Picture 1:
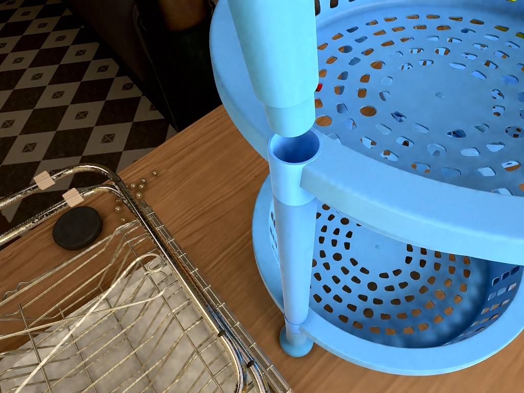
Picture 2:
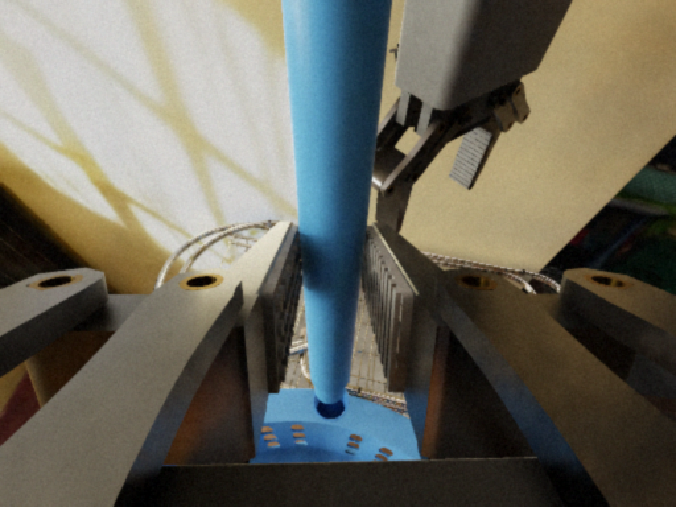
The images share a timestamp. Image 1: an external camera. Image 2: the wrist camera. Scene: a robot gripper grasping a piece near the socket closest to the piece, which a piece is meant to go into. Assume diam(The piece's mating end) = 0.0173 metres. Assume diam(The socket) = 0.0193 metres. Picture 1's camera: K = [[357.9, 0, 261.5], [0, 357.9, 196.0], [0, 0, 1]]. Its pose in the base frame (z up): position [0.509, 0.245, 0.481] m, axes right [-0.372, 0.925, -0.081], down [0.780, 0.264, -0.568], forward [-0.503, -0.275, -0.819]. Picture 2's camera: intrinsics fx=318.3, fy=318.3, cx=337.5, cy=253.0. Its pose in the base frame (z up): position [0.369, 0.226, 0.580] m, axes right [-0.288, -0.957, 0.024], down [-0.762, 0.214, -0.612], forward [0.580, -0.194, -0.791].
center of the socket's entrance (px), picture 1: [294, 144]
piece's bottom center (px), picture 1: [291, 119]
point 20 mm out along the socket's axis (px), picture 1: [294, 106]
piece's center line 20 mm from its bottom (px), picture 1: [284, 78]
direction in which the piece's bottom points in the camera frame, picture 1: [0.18, 0.45, 0.87]
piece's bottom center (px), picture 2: [329, 389]
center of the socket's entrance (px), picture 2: [330, 401]
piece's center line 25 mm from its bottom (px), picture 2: [330, 367]
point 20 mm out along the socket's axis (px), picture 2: [331, 392]
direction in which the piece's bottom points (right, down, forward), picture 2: [-0.03, 0.73, 0.68]
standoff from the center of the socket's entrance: 16.2 mm
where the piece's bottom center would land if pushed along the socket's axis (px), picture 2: [329, 396]
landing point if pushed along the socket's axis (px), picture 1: [292, 149]
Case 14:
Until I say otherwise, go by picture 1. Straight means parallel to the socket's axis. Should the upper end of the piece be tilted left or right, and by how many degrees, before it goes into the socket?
Right, 6 degrees
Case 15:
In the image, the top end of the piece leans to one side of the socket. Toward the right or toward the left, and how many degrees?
Toward the left, 6°
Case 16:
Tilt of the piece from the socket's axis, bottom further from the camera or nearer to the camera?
further
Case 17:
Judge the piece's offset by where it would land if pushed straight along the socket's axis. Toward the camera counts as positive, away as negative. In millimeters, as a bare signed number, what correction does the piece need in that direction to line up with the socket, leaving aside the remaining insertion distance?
-2.6
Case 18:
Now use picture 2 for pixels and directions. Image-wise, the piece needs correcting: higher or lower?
Lower
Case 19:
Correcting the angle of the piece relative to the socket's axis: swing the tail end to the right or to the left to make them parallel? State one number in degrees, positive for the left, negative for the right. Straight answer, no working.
0
